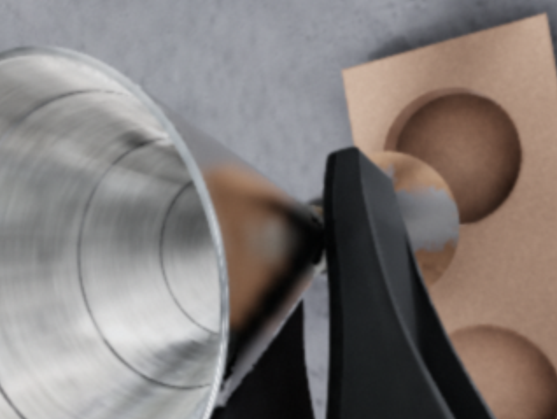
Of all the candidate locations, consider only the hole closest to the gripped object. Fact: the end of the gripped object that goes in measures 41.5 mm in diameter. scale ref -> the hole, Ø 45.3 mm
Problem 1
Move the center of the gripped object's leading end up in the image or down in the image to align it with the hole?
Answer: up
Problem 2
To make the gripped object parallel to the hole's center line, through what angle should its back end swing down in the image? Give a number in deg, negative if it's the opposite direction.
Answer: 1
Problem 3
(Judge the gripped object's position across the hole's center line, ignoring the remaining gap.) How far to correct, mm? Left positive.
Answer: -11 mm
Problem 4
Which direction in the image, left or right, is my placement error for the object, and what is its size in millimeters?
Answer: Left, 11 mm
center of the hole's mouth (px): (448, 157)
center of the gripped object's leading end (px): (385, 225)
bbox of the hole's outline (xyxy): [383, 87, 521, 226]
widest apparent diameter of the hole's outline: 141 px
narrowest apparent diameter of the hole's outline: 137 px
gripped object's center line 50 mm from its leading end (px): (307, 239)
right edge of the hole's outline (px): (521, 156)
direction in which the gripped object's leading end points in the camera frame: [0.38, -0.04, 0.92]
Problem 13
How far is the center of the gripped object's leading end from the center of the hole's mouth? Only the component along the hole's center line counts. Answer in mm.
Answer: Can't tell exactly from nearly end-on: about 16 to 36 mm. A look from the side would help.
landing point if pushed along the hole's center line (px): (416, 219)
